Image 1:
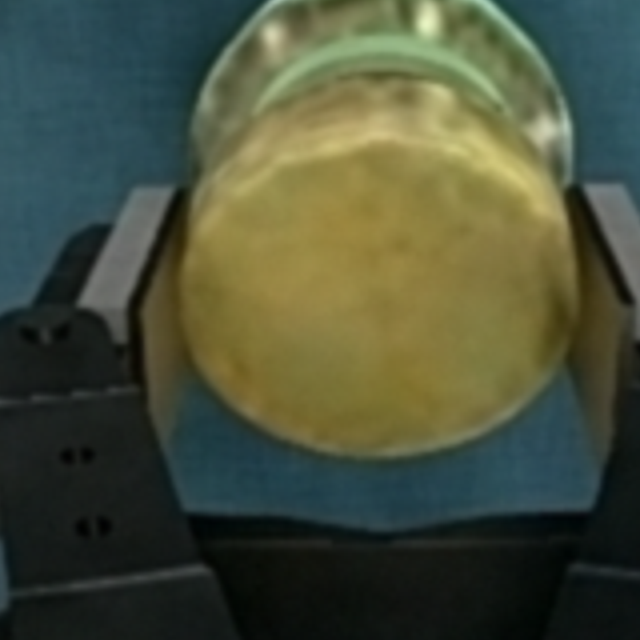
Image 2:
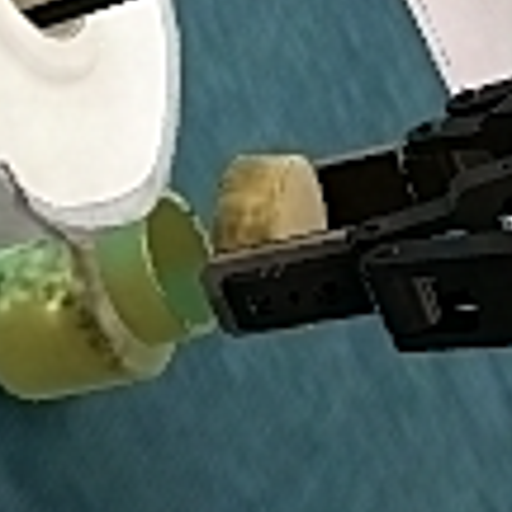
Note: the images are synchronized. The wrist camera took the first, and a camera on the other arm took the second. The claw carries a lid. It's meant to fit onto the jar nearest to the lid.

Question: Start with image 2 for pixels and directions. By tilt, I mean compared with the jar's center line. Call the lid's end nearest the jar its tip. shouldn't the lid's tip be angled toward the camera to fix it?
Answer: no
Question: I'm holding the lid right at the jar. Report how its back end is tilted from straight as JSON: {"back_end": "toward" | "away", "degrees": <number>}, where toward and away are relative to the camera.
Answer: {"back_end": "away", "degrees": 5}
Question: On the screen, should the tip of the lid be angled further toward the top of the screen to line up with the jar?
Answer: No
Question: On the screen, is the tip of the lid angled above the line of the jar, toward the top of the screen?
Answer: Yes
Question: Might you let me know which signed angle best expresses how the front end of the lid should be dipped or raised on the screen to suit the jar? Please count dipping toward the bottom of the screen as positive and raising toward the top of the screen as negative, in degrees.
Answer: +14°
